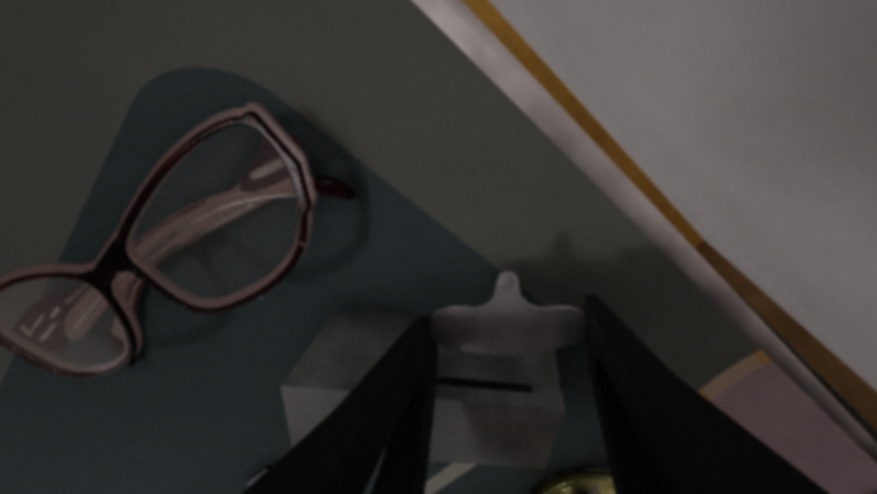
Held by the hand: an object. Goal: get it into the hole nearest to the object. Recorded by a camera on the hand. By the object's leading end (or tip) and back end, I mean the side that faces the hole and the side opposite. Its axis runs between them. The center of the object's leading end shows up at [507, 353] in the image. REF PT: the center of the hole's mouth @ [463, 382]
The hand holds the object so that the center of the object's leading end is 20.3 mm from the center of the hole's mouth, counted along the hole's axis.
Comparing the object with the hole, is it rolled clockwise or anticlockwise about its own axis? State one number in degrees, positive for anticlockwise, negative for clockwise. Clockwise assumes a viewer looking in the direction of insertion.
0

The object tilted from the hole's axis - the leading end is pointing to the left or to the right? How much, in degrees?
9 degrees right

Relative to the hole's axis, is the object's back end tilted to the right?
no

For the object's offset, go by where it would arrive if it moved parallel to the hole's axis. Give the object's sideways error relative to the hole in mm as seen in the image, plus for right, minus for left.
+11.6 mm

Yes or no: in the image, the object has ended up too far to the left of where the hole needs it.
No

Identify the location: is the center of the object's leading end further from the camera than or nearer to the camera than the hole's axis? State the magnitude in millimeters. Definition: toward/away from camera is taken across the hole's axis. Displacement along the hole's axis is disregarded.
4.9 mm nearer

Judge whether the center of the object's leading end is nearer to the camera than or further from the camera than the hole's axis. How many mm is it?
4.9 mm nearer
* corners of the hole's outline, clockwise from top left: [393, 372], [531, 385], [532, 392], [390, 380]
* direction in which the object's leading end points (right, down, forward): [-0.02, 0.90, 0.43]
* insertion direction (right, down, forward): [-0.17, 0.89, 0.42]
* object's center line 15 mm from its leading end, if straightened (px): [515, 312]
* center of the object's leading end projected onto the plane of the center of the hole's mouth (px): [497, 401]
